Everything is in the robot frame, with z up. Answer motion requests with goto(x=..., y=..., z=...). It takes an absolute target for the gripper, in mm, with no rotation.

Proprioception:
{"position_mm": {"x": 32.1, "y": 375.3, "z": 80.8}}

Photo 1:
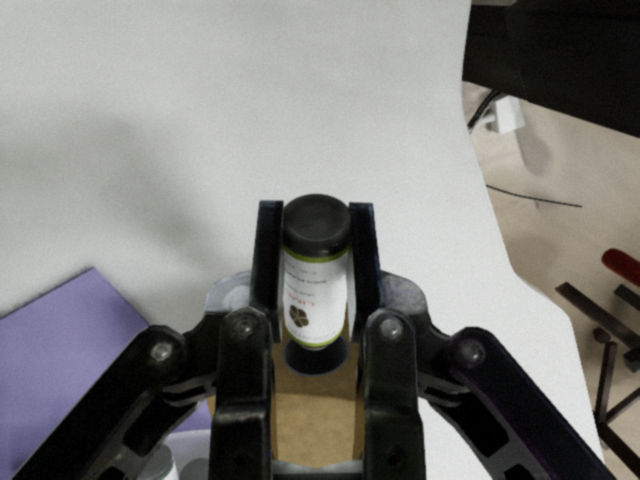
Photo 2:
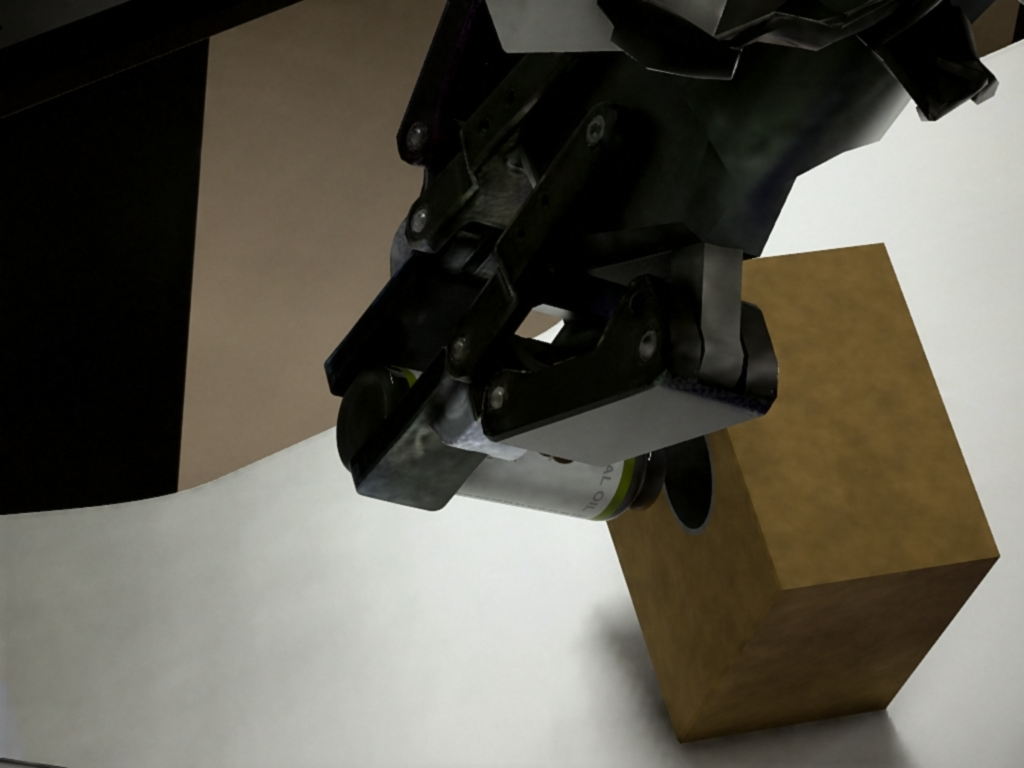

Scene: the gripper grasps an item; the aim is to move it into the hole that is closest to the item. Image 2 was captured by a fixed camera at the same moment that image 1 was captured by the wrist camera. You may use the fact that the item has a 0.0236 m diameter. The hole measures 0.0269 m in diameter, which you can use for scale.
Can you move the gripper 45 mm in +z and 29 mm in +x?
goto(x=61.1, y=375.3, z=125.8)
